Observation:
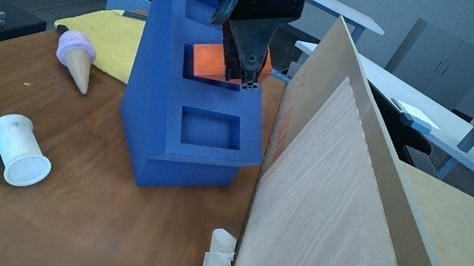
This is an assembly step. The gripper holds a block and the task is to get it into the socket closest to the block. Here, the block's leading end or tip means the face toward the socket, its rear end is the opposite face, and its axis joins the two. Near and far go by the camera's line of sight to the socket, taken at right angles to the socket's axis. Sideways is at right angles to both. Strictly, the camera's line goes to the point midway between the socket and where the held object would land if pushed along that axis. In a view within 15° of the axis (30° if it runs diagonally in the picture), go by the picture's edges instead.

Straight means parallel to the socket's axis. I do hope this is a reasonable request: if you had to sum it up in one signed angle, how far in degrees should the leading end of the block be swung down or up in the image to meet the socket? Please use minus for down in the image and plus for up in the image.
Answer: +14°
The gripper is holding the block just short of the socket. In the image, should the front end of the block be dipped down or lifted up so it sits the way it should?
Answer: up
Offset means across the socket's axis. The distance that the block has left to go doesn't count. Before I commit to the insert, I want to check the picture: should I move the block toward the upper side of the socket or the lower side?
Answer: Move it toward the upper side in the picture.
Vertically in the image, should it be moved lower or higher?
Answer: Higher
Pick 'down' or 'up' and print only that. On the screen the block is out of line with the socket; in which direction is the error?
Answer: down
